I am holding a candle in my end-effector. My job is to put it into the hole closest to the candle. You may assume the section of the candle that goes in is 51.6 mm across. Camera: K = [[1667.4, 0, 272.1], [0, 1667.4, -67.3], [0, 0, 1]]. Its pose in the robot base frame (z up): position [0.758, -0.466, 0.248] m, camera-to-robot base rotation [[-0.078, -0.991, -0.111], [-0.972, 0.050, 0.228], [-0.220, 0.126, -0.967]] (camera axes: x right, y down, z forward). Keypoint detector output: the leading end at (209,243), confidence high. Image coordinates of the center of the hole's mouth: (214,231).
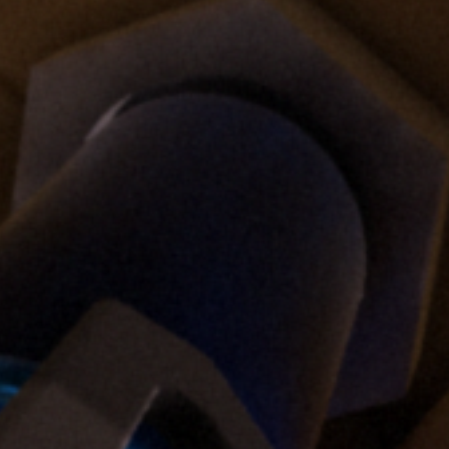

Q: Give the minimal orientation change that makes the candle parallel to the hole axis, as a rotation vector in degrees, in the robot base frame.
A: [-3, 3, 0]
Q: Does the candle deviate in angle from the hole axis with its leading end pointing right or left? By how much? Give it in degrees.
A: Left, 3.2 degrees
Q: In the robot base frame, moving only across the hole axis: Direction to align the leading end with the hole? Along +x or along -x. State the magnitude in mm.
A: 0 mm
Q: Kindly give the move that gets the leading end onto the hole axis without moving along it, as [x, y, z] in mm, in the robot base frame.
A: [-0.3, 1.2, 0.0]
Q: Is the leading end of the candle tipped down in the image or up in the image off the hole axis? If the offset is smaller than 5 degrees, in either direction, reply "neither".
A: neither
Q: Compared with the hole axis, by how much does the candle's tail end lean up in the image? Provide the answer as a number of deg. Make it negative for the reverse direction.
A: -2.3
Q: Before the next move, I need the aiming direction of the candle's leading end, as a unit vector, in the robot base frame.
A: [0.04, 0.05, -1.00]
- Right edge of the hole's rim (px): (372,242)
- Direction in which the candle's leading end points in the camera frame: [0.16, -0.17, 0.97]
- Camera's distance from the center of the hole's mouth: 28.3 cm
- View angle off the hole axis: 22.8 degrees
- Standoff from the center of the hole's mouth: 8 mm
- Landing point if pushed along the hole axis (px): (221,229)
